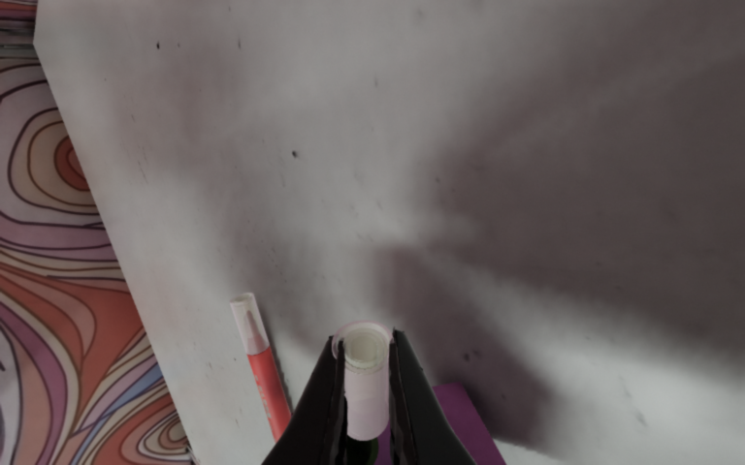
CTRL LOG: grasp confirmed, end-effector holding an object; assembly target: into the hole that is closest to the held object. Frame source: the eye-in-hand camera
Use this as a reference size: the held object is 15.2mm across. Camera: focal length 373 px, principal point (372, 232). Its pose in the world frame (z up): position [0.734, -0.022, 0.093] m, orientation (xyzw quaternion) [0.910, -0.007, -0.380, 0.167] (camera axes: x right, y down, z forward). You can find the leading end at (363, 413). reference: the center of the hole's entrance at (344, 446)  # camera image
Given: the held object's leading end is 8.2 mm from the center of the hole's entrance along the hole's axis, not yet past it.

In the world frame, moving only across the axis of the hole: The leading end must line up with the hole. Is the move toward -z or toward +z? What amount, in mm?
+z, 7.4 mm
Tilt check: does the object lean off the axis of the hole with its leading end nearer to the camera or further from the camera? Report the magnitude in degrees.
Further, 14 degrees
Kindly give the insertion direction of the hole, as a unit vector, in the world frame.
[-0.20, -0.98, 0.00]
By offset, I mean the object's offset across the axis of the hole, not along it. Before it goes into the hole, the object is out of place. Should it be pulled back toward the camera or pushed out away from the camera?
Pulled back
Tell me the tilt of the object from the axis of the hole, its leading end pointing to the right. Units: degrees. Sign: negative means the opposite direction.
0
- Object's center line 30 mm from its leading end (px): (363, 359)
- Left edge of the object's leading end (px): (338, 415)
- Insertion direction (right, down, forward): [0.00, 0.90, 0.43]
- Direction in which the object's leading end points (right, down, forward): [-0.01, 0.77, 0.64]
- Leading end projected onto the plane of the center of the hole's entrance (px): (364, 432)
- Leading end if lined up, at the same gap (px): (343, 428)
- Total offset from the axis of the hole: 7.5 mm
